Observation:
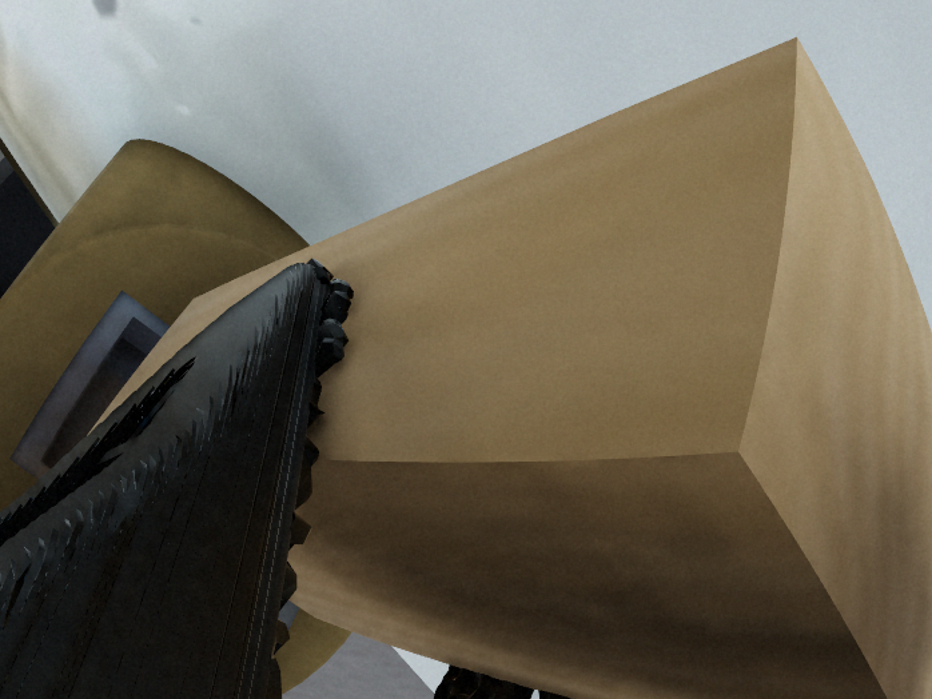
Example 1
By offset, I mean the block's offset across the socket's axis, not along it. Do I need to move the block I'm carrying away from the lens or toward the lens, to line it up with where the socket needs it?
I need to move it toward the lens.
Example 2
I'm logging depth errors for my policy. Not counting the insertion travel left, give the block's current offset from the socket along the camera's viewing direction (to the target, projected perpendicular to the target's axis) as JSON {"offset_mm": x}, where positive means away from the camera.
{"offset_mm": 2}
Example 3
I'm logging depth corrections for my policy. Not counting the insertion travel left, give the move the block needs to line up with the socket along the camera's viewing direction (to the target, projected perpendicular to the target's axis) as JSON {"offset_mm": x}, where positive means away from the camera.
{"offset_mm": -2}
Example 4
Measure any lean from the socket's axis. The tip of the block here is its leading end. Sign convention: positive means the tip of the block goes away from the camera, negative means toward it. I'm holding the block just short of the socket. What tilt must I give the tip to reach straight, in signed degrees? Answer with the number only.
-4.3
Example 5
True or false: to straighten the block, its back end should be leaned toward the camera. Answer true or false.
false
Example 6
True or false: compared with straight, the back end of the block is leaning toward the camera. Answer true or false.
true
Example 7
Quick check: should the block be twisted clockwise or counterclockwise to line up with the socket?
counterclockwise
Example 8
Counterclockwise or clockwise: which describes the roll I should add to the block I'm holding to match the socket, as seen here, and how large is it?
Counterclockwise, 4.2°.
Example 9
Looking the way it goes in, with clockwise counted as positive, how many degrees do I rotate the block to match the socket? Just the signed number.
-4.2
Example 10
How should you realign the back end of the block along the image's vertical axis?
Tilt it up
